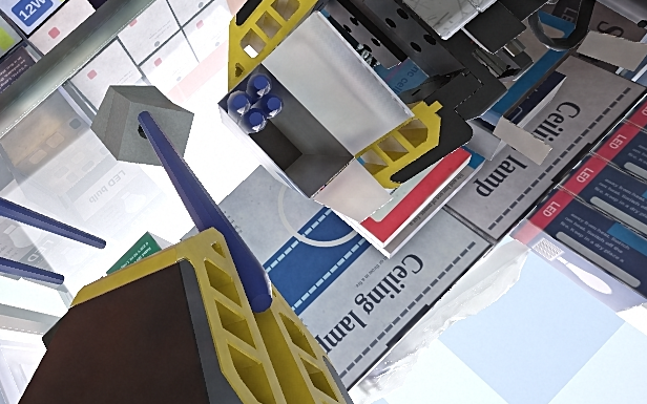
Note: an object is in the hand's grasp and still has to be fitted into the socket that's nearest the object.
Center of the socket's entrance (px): (148, 129)
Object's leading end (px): (145, 118)
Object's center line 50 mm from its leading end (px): (169, 157)
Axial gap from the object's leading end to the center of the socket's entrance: 4.4 mm
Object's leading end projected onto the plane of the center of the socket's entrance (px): (142, 116)
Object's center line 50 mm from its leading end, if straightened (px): (181, 143)
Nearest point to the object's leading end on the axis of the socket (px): (150, 131)
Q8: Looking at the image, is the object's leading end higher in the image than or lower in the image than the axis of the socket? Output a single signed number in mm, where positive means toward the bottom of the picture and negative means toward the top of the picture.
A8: -7.3
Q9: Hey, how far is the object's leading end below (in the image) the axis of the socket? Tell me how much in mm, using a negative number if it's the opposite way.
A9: -7.3
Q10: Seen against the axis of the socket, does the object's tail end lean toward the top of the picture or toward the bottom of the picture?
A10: Down
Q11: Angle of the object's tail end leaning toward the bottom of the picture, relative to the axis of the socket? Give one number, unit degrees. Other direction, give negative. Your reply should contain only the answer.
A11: 6
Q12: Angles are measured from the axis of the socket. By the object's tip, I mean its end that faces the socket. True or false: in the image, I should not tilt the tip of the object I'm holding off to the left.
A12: False
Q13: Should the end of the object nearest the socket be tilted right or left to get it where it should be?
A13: left
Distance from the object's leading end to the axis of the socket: 7.9 mm
